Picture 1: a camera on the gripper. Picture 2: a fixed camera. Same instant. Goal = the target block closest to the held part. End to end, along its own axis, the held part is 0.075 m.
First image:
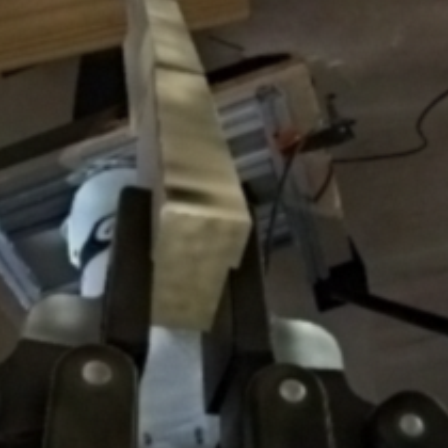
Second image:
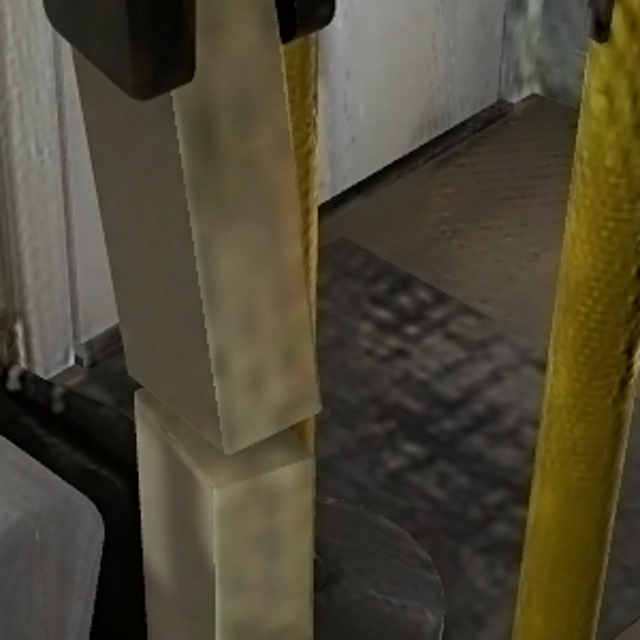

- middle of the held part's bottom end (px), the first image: (170, 112)
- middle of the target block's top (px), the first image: (167, 105)
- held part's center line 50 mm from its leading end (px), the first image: (182, 205)
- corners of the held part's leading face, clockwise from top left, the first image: (151, 66), (205, 75), (186, 156), (135, 148)
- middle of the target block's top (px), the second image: (222, 421)
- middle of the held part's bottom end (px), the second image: (223, 393)
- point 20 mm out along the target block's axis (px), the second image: (219, 296)
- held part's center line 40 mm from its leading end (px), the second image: (186, 120)
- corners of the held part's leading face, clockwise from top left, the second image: (126, 375), (219, 334), (324, 412), (227, 458)
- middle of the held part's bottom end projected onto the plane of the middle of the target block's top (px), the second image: (223, 421)
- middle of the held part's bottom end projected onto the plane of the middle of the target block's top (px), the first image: (168, 105)

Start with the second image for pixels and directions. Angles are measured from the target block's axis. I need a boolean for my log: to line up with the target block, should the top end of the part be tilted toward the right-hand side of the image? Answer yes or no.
yes

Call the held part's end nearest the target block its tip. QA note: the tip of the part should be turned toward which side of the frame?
Left

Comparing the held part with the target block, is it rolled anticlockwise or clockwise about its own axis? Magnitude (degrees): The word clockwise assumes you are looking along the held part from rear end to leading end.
anticlockwise, 6°

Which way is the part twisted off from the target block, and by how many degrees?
Counterclockwise, 6°

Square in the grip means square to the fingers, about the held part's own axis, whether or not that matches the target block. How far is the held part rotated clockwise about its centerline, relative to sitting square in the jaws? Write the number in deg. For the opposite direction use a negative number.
1

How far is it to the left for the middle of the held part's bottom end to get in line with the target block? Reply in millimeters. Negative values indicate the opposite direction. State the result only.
0.2

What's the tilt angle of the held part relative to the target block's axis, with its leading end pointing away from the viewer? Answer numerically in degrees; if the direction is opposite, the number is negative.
-2

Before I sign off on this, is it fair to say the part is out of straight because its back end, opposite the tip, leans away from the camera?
Yes

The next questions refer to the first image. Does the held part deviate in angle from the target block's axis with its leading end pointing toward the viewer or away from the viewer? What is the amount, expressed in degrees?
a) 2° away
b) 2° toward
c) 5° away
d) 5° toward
c
